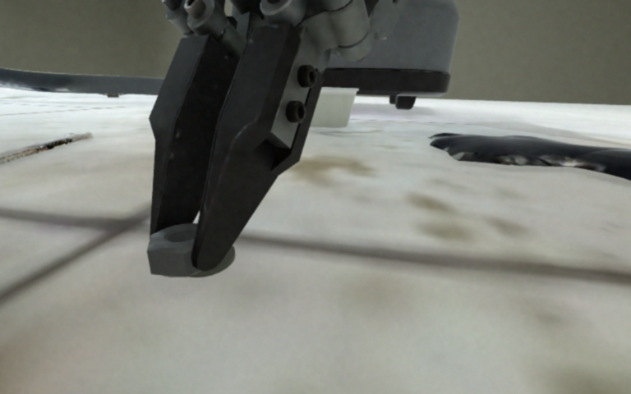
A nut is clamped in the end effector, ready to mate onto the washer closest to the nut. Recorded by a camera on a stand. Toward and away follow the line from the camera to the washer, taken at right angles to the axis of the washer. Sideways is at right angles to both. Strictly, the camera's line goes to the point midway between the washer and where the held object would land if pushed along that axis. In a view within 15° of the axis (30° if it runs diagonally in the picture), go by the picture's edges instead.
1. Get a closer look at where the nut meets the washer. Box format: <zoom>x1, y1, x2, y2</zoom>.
<zoom>100, 170, 310, 380</zoom>
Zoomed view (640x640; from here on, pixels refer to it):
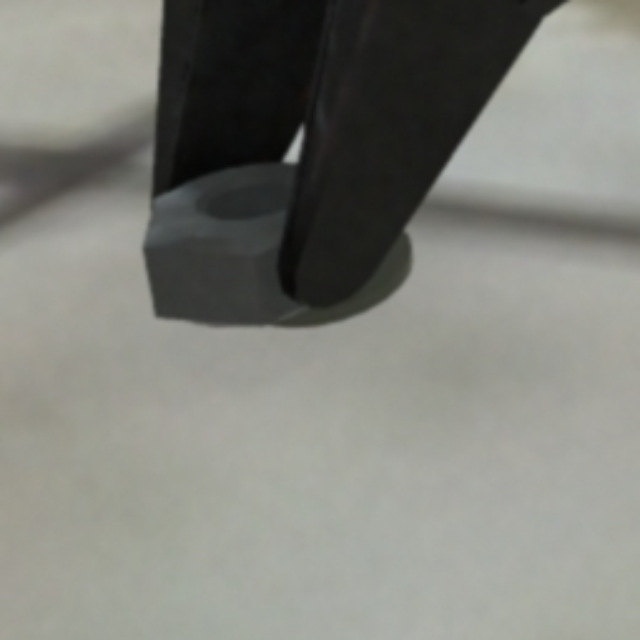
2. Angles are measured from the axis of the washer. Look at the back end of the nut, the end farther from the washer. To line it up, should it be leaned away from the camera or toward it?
Toward it
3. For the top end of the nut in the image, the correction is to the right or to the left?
left
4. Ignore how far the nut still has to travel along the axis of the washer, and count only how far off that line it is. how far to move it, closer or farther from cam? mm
farther, 4 mm
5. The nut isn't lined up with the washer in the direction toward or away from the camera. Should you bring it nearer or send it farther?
Farther
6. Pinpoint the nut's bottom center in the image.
(263, 279)
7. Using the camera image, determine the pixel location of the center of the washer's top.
(322, 254)
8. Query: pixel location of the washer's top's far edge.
(313, 213)
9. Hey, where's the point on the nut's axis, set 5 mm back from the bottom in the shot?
(256, 228)
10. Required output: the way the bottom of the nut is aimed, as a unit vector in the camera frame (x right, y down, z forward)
[-0.04, 0.95, 0.31]
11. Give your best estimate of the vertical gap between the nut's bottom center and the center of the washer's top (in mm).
1
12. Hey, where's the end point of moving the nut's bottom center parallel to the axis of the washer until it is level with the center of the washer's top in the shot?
(265, 292)
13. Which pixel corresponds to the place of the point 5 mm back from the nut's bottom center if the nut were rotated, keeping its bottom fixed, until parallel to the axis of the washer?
(254, 230)
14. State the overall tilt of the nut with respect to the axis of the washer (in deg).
4
